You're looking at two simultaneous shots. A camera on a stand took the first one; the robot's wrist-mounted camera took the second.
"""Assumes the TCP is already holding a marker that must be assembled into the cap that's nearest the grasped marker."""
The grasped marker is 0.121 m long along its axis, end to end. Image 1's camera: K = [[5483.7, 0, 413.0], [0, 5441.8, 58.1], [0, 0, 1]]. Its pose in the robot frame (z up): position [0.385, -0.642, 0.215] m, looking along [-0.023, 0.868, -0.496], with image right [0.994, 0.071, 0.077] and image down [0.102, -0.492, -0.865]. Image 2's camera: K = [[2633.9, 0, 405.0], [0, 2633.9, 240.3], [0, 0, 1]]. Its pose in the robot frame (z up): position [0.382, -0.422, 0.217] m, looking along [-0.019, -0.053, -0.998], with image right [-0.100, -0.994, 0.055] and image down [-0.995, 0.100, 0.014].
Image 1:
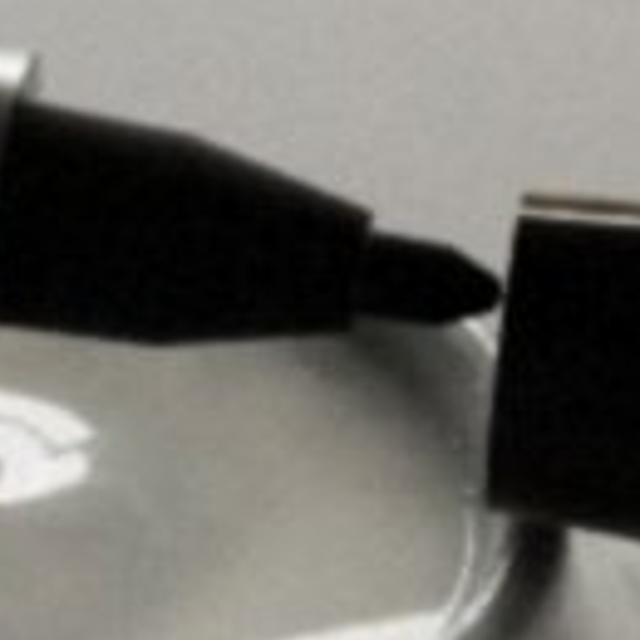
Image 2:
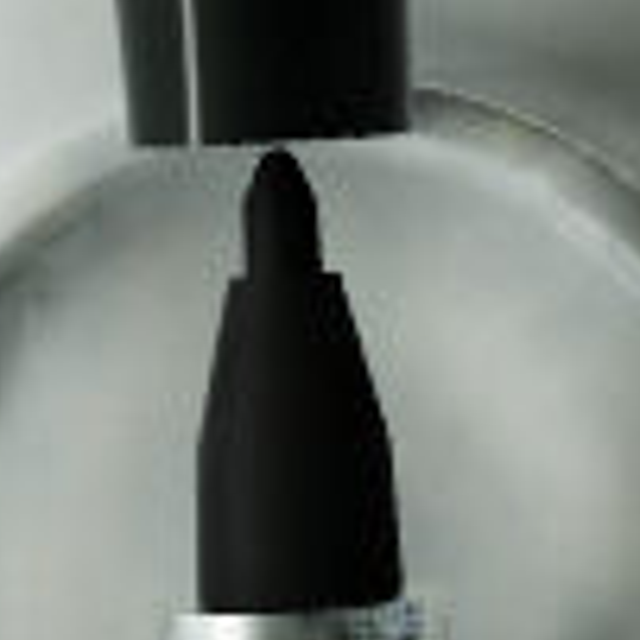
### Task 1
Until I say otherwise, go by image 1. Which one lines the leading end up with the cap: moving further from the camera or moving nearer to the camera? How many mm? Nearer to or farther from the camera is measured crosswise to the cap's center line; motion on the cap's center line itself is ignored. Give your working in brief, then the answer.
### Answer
Image 1: leading end at (503, 296), cap at (505, 351)
Image 2: leading end at (276, 146), cap at (270, 142)
Let g be the gap along the axis, d the offset away from image 1's camera, and s the offset downward in image 1
s ≈ -2.6 mm
In image 1 it looks 0.4 mm out along the axis: 1.0 g - 0.05 d = 0.4
In image 2 it looks 0.3 mm across the axis (right is positive): -0.85 d + 0.53 s = 0.3
Solving: g = 0.3 mm, d = -2.0 mm
So: 2.0 mm further
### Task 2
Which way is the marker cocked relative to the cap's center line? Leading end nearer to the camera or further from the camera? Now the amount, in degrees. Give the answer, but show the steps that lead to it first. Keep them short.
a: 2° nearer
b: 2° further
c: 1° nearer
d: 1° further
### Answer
Leading end at (503, 296)
20 mm back along its center line: (86, 225)
If it were straight, that would be at (85, 247)
The difference has a component of 1.8 px nearer to the camera
At about 2.67 px/mm, that's 1.8 / 2.67 = 0.7 mm
Its back end leans asin(0.7 / 20) = 2° that way, so its leading end points further from the camera
So: b
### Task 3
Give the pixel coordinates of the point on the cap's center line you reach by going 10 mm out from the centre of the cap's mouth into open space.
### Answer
(297, 327)
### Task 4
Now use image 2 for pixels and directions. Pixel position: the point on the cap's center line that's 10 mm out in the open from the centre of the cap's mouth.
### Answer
(280, 326)
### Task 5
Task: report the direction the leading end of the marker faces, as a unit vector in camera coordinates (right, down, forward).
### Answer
[-0.06, -1.00, 0.03]
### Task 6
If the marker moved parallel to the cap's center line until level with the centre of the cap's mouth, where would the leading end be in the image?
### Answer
(276, 141)
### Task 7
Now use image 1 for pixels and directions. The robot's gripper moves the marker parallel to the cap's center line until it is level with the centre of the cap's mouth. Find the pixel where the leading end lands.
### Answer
(509, 296)
